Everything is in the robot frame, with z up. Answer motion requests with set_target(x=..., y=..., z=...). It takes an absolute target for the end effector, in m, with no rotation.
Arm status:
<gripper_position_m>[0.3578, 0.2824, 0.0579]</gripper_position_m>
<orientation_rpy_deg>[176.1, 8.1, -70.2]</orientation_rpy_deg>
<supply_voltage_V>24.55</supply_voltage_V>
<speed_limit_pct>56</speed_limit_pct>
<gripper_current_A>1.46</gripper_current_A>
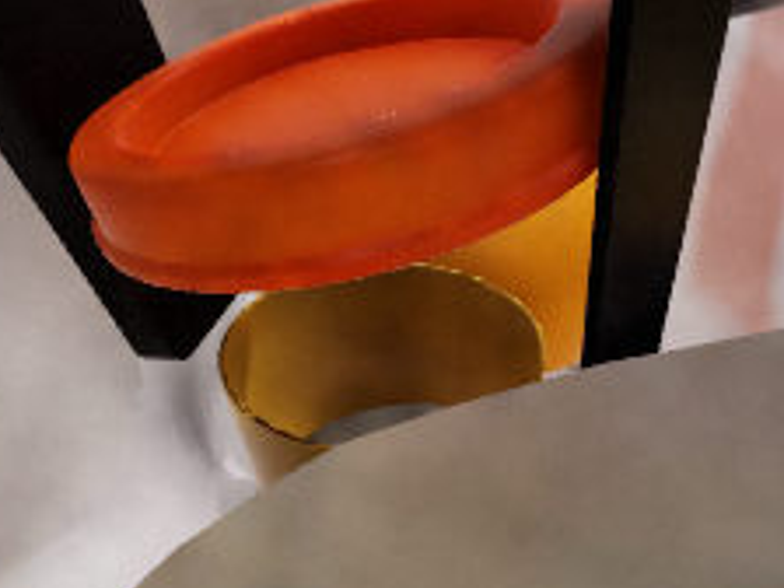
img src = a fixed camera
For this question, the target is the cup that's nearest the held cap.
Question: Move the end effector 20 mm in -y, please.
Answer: set_target(x=0.3578, y=0.2624, z=0.0579)
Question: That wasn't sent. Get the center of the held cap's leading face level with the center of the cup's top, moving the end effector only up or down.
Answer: set_target(x=0.3578, y=0.2824, z=0.0337)
